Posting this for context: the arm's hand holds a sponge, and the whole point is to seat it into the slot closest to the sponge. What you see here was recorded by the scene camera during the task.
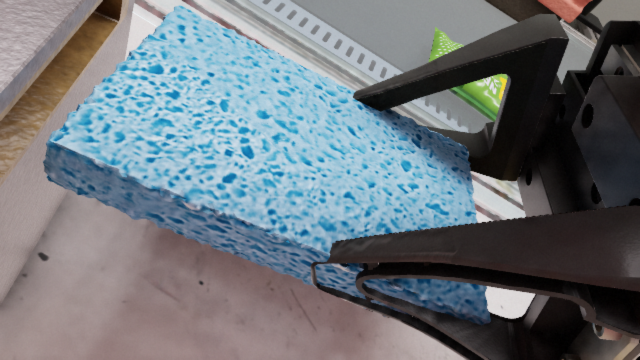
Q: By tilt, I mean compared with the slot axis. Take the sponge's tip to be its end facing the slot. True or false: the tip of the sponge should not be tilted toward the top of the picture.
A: True
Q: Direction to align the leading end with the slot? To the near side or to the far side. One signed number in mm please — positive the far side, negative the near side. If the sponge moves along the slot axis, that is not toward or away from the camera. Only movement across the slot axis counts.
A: -0.3
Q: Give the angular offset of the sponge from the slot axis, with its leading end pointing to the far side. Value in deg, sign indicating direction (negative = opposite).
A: 6.1
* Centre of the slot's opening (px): (73, 60)
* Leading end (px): (119, 76)
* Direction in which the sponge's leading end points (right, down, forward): [-0.90, -0.40, -0.19]
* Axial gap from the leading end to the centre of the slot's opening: 12.4 mm
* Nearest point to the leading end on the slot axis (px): (118, 77)
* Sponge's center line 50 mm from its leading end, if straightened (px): (277, 137)
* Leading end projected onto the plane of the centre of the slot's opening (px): (74, 59)
